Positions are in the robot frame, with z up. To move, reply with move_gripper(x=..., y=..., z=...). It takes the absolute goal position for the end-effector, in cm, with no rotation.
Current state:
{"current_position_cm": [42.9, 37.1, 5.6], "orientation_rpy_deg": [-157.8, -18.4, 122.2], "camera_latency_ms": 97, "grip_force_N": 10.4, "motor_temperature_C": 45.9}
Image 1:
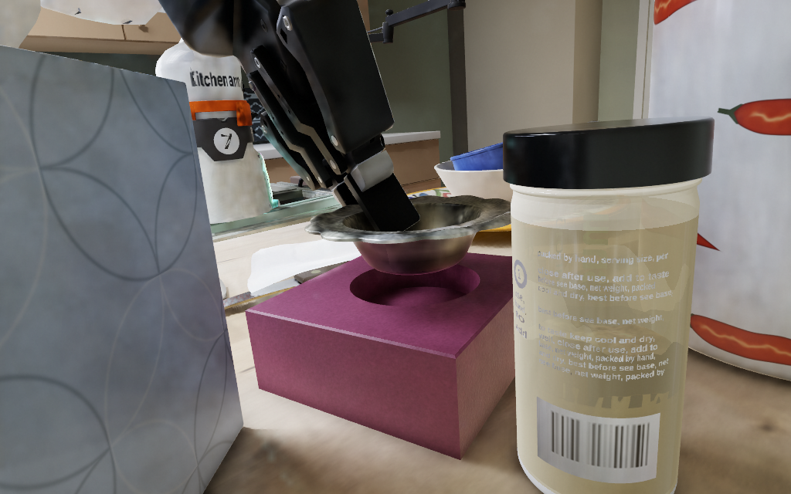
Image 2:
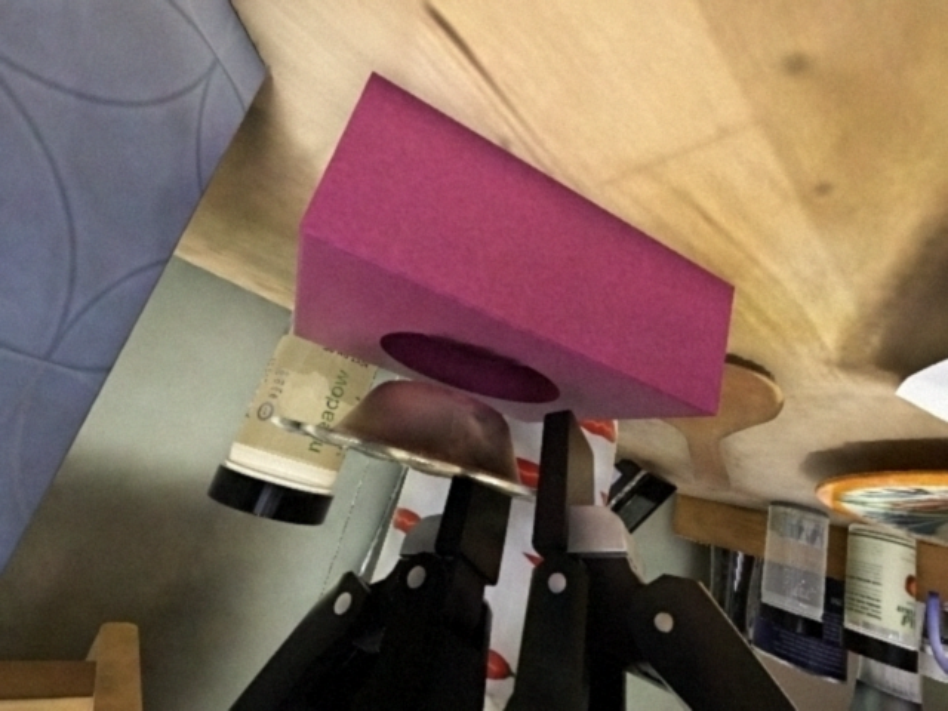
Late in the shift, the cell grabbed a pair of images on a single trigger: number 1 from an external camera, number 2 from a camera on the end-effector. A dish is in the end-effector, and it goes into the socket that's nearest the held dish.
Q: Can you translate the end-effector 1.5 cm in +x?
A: move_gripper(x=44.4, y=37.1, z=5.6)
